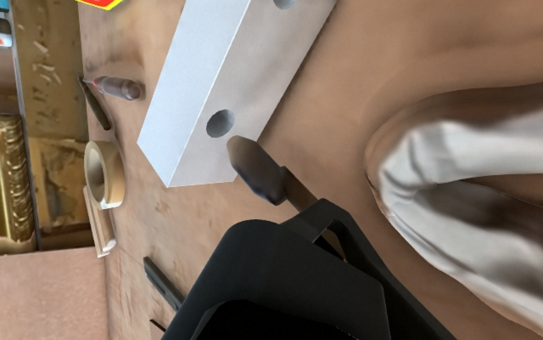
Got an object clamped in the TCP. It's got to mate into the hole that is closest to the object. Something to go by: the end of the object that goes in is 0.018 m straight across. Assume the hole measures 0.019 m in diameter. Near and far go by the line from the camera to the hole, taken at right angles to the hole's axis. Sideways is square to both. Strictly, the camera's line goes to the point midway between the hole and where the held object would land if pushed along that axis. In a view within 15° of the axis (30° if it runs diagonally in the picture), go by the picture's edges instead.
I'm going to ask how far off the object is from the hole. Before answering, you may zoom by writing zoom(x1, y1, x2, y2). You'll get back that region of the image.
zoom(180, 110, 350, 280)
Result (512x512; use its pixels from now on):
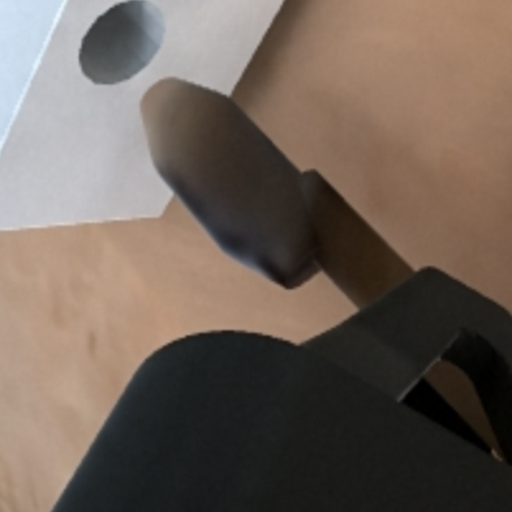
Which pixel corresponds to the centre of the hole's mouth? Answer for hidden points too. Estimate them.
(123, 43)
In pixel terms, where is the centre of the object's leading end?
(160, 97)
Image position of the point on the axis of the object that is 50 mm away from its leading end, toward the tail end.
(351, 304)
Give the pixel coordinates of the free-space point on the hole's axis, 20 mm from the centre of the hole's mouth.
(184, 106)
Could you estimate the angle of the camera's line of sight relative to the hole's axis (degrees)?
49 degrees
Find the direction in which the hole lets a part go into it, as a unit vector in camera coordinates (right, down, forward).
[-0.63, -0.64, 0.45]
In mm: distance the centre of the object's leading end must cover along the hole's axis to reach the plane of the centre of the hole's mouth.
17 mm
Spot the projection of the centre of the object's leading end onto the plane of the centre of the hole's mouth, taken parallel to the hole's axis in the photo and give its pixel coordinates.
(108, 42)
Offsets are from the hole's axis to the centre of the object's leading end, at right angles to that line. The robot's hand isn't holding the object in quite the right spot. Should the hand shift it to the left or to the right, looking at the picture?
It should shift it to the right.
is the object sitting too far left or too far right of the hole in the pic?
too far left
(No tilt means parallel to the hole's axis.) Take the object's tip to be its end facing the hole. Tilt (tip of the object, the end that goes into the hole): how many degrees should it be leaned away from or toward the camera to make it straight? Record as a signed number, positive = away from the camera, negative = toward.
2°
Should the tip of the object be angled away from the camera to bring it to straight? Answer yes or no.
yes
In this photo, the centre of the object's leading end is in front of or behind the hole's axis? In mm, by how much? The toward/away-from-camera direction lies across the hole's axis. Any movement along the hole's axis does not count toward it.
in front, 3 mm
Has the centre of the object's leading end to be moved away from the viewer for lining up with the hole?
yes
